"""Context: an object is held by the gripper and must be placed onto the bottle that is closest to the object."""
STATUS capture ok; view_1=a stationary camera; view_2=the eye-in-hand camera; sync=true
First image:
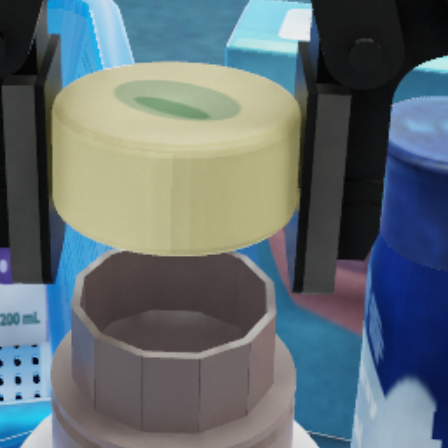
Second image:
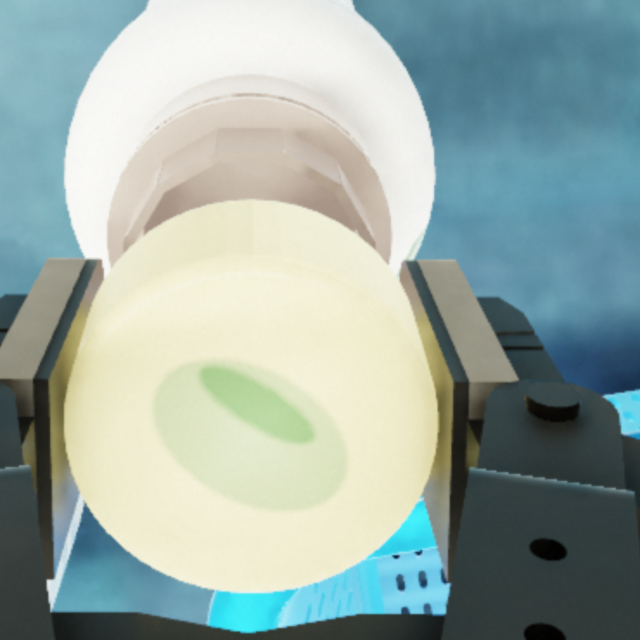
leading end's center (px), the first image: (174, 201)
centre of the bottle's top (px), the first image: (173, 293)
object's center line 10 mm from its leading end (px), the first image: (175, 145)
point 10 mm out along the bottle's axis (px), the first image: (174, 242)
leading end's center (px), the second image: (251, 351)
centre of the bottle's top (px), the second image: (249, 274)
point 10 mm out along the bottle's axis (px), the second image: (249, 302)
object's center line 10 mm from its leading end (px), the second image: (250, 395)
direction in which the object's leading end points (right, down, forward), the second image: [0.01, -0.22, 0.97]
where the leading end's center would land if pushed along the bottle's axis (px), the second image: (251, 304)
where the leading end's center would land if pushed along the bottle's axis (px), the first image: (173, 279)

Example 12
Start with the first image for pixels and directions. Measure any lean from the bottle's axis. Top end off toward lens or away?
away

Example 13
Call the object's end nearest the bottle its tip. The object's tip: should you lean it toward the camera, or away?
away

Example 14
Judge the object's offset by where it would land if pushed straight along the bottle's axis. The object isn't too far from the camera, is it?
Yes, it is.

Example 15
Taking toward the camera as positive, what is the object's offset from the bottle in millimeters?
-4.2 mm

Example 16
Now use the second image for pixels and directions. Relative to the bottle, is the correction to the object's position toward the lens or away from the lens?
Toward the lens

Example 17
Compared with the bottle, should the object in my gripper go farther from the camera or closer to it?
It should go closer to the camera.
